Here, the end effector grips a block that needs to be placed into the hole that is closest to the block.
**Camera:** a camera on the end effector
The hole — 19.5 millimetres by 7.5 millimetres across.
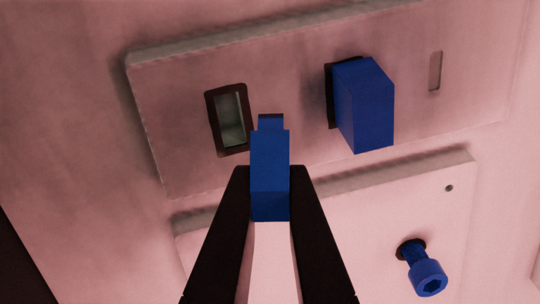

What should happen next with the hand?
Swing the block's tail end 14° right and 4° away from the camera, pivoting on its leading end. Twist it 4° counterclockwise, as seen from its tail end. Shift the block 9.0 mm left and 0.7 mm away from the camera. Then push it straight in.
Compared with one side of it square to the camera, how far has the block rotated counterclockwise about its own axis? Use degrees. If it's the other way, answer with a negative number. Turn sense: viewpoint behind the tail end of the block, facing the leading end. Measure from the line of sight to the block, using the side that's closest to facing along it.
4
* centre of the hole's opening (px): x=231, y=121
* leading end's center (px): x=272, y=142
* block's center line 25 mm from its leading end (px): x=270, y=204
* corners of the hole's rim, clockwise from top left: x=212, y=96, x=238, y=90, x=248, y=144, x=224, y=149
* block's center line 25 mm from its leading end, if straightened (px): x=296, y=203
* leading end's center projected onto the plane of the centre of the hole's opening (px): x=259, y=109
